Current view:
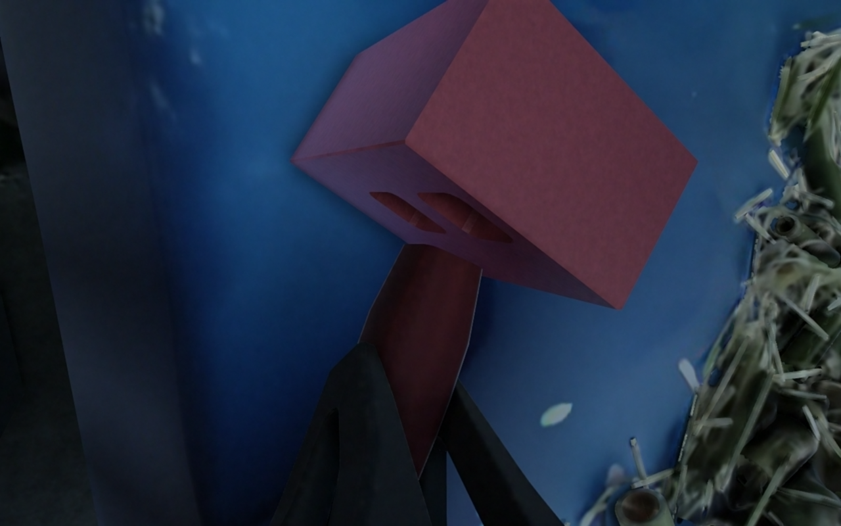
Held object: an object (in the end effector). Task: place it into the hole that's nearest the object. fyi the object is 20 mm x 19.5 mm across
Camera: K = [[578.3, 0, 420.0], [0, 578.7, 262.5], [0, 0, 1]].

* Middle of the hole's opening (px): (464, 217)
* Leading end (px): (442, 256)
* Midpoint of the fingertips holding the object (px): (393, 369)
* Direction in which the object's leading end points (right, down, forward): [0.33, -0.93, 0.14]
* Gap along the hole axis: 11.3 mm
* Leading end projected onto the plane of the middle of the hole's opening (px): (466, 215)
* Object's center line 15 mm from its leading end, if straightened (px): (410, 312)
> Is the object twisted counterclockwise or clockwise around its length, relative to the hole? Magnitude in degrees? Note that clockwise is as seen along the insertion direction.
0°
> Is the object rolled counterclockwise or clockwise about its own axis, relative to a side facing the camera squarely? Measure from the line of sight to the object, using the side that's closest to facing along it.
Clockwise
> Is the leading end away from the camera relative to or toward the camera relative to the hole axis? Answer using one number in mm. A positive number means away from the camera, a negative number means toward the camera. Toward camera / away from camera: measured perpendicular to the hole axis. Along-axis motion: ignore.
-2.4
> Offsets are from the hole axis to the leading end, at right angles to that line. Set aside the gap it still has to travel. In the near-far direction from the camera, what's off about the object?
It's too near the camera.
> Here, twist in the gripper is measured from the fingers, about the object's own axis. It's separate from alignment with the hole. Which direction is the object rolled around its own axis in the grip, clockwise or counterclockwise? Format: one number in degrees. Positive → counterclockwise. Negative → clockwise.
1
